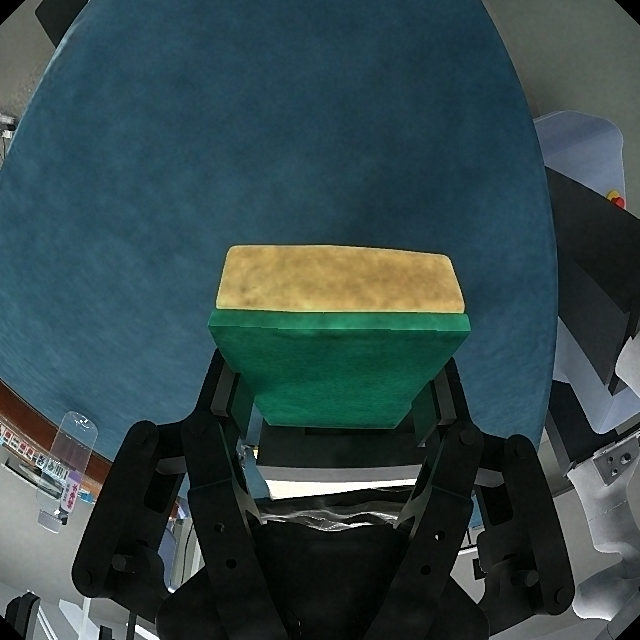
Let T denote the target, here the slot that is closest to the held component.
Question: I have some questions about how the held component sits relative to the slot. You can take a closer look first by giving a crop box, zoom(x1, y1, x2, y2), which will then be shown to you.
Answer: zoom(120, 130, 460, 470)
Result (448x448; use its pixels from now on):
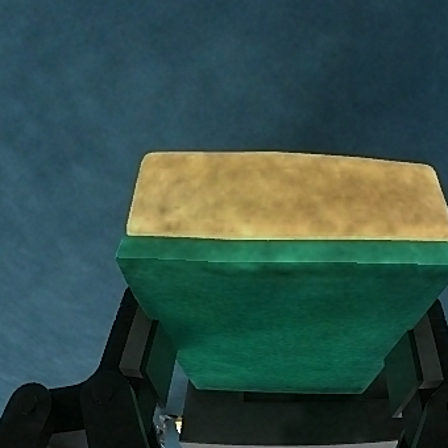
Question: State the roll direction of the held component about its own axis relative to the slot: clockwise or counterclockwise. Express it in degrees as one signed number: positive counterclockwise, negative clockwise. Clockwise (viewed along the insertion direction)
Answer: -1
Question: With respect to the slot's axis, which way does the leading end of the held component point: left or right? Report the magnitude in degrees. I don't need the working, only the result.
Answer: Left, 3 degrees
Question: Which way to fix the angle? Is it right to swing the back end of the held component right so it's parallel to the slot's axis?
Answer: No
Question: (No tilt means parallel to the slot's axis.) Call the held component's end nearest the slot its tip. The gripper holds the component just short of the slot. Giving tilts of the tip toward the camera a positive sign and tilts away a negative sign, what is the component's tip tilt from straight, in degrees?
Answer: -16°
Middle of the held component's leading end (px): (279, 363)
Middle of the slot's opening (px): (326, 369)
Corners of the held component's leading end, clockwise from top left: (201, 330), (358, 335), (361, 394), (194, 389)
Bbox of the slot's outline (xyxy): [237, 336, 415, 402]
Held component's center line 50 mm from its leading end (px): (281, 313)
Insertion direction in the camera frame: [0.04, 0.76, 0.65]
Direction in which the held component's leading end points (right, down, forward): [0.02, 0.55, 0.83]
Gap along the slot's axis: 4.9 mm
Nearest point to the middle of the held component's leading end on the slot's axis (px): (327, 363)
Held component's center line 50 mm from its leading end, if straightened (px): (278, 276)
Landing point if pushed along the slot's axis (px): (279, 369)
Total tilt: 16 degrees
